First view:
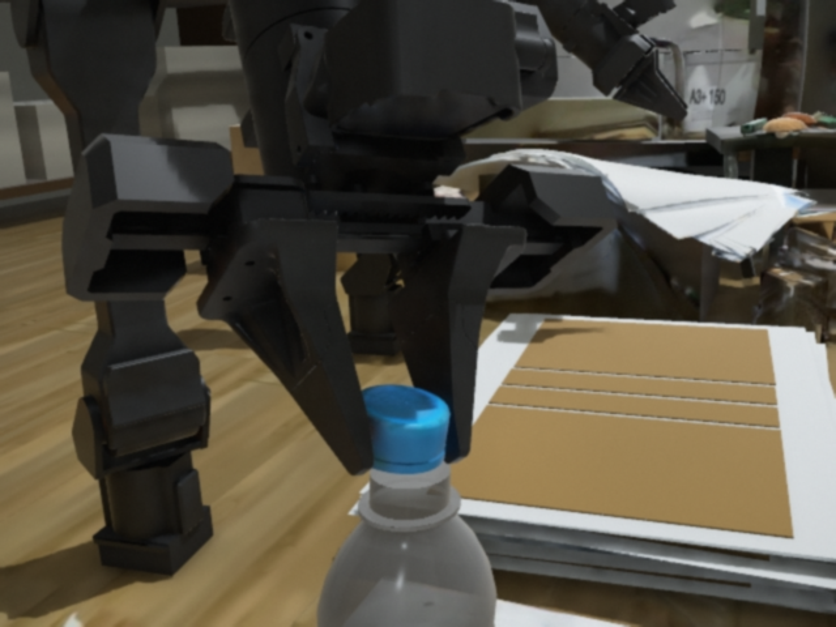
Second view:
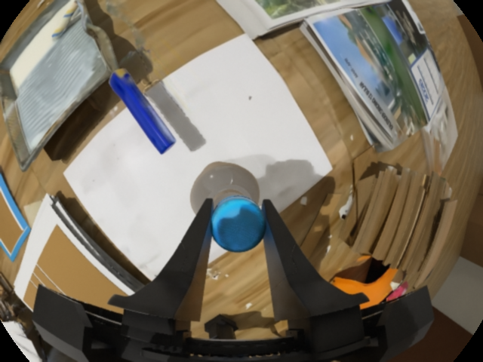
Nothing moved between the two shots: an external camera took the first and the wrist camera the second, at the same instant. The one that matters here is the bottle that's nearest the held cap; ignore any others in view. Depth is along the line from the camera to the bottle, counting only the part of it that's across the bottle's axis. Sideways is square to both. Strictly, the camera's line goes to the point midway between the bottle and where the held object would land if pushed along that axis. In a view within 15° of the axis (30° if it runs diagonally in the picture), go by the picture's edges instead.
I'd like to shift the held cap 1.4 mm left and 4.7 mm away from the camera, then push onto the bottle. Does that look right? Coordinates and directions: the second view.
No. That move goes the wrong way. Tilt the held cap's tail end 4° right and 10° away from the camera, pivoting on its leading end. Shift the held cap 1.4 mm left and 4.7 mm towards the camera. Then slide it straight on.
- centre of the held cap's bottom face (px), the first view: (395, 448)
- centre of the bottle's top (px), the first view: (410, 469)
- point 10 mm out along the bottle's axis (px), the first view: (408, 441)
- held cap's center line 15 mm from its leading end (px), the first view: (401, 406)
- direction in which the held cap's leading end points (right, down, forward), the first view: [-0.14, 0.94, 0.32]
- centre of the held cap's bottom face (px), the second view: (237, 220)
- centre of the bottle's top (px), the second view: (230, 211)
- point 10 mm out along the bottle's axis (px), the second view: (233, 217)
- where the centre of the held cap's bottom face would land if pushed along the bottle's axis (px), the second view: (235, 216)
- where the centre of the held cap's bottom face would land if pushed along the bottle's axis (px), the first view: (396, 468)

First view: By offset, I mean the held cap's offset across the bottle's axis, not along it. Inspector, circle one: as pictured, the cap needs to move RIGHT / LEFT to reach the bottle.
Right

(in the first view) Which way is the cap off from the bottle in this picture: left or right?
left
